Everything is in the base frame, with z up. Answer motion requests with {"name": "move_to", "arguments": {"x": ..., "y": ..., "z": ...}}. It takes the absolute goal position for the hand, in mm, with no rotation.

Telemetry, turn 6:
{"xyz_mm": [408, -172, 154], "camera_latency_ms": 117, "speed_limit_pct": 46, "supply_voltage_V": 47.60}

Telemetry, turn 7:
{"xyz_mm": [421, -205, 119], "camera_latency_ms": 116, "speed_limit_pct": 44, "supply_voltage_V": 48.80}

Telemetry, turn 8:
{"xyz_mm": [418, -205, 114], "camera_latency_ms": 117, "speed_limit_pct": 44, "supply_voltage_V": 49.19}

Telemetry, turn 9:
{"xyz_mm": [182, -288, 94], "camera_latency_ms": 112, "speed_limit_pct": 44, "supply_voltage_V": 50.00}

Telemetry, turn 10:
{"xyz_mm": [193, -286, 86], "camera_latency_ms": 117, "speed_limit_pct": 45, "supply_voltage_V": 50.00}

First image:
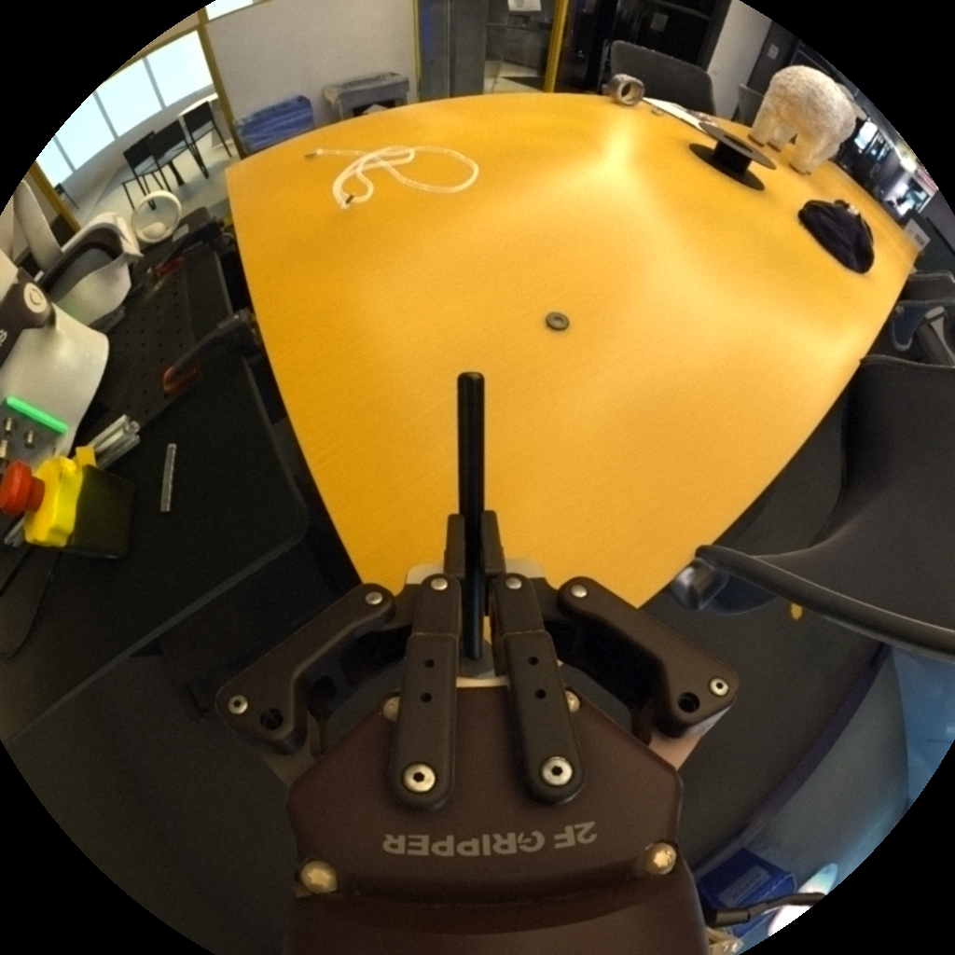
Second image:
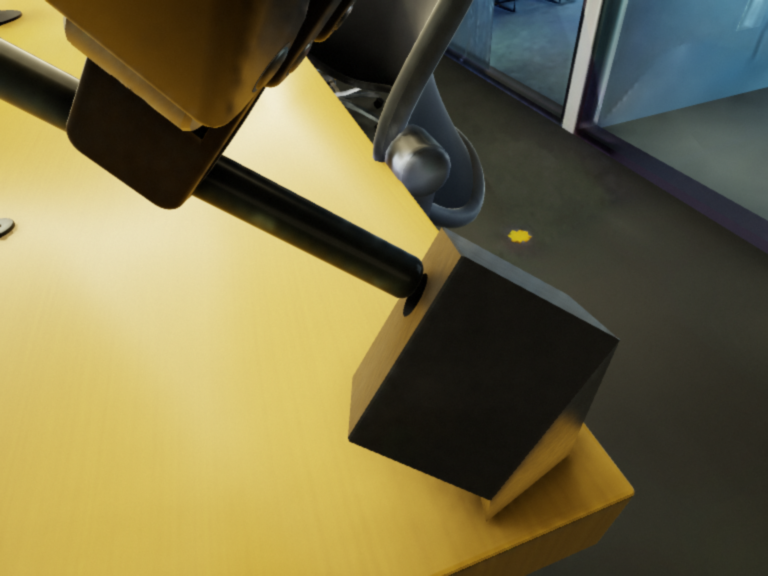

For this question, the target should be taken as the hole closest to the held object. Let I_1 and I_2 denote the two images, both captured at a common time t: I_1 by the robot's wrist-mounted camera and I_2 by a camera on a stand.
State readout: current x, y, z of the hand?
[193, -286, 86]
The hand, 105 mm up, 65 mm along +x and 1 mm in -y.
{"name": "move_to", "arguments": {"x": 258, "y": -287, "z": 191}}
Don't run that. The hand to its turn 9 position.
{"name": "move_to", "arguments": {"x": 182, "y": -288, "z": 94}}
